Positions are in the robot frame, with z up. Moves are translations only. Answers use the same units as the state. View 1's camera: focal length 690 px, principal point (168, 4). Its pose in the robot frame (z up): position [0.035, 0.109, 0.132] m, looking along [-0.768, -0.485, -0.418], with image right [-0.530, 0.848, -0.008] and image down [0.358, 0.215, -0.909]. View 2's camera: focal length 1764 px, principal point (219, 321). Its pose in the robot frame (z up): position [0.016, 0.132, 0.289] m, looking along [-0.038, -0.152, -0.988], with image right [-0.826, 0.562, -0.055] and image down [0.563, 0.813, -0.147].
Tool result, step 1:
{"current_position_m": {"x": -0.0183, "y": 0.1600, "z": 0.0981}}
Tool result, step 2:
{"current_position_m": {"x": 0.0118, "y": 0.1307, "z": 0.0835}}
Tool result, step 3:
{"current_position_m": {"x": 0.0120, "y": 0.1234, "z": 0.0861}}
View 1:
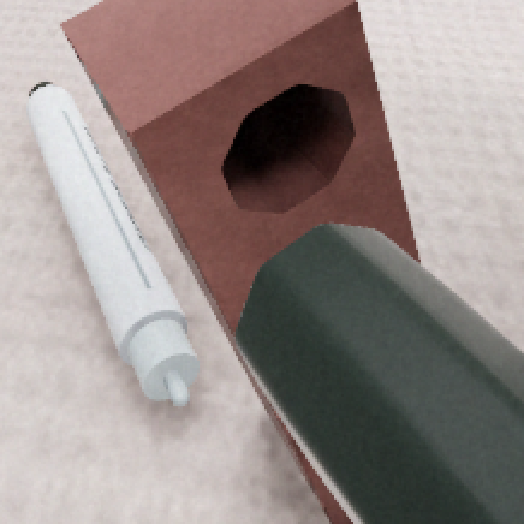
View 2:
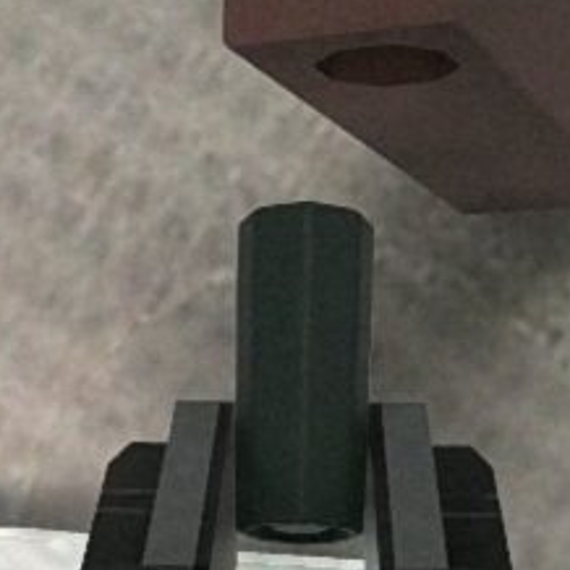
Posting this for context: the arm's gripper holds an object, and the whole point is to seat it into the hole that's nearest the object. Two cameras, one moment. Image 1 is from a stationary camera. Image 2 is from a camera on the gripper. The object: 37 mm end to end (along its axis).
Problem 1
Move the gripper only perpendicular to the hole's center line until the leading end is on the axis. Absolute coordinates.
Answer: {"x": 0.0044, "y": 0.1288, "z": 0.0858}
